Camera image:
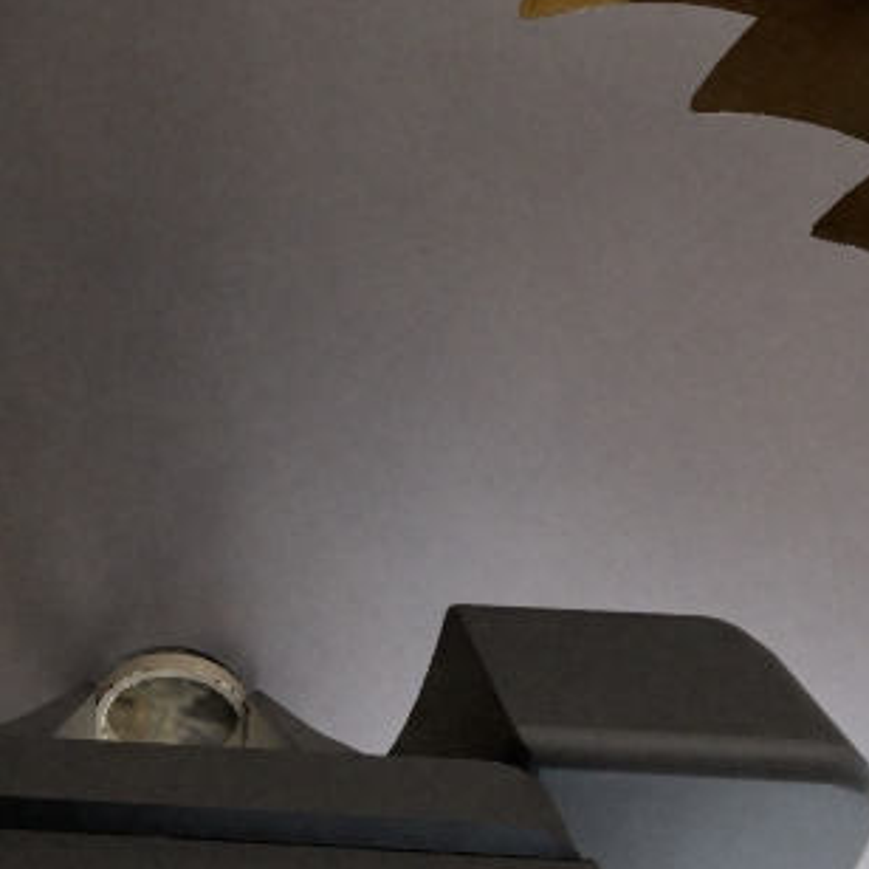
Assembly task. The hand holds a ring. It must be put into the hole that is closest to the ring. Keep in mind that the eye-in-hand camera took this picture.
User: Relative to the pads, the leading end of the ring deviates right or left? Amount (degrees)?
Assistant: Can't tell exactly from this view: somewhere between 20° left and 18° right. A closer look or another angle would help.

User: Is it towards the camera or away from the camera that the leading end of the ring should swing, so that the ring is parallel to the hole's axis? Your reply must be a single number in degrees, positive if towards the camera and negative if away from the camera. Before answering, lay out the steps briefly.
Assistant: If it were straight, the ring would be seen about 48° from end-on
It's seen about 51° from end-on
Its tail end leans 51 - 48 = 3° away from the camera, so its leading end points towards the camera
=> -3

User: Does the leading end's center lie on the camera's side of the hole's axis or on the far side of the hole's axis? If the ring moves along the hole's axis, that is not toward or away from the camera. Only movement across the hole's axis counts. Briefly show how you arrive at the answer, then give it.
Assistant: Leading end at (172, 712), hole at (170, 709)
Gap along the axis ≈ 2.3 mm
Pushed straight in, it lands at (172, 702)
Its miss has a component of 7.2 px towards the camera
Scale that way ≈ 4.08 px/mm
Offset = 7.2 / 4.08 = 1.8 mm
=> Camera's side
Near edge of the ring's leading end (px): (175, 652)
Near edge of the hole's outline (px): (174, 645)
